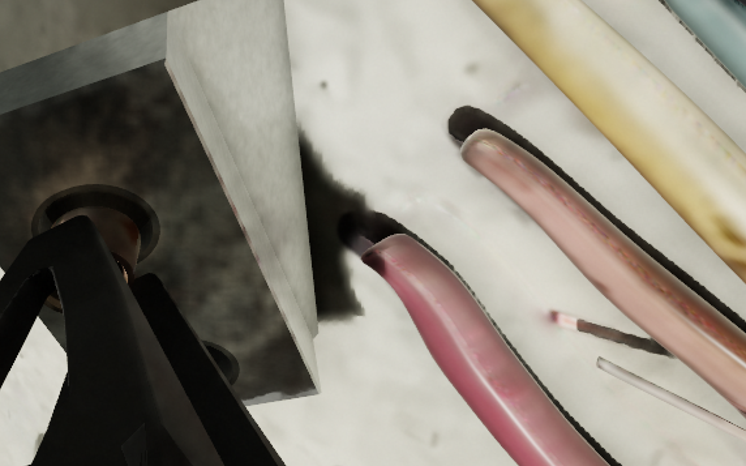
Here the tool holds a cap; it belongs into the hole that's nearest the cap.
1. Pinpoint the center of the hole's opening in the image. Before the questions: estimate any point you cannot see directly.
(95, 231)
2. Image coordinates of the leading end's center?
(94, 238)
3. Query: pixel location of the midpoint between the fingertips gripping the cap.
(95, 258)
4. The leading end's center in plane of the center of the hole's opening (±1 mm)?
Yes
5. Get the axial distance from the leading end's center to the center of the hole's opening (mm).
1
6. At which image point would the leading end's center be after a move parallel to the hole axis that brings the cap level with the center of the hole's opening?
(94, 236)
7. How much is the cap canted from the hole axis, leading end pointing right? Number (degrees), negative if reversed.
-0.9
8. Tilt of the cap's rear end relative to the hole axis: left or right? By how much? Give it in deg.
0.9° right
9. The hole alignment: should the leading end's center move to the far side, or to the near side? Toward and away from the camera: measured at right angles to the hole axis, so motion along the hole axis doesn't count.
Near side
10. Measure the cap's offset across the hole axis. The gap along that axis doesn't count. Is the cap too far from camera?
Yes
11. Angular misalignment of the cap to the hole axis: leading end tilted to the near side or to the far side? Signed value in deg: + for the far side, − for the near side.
0.5
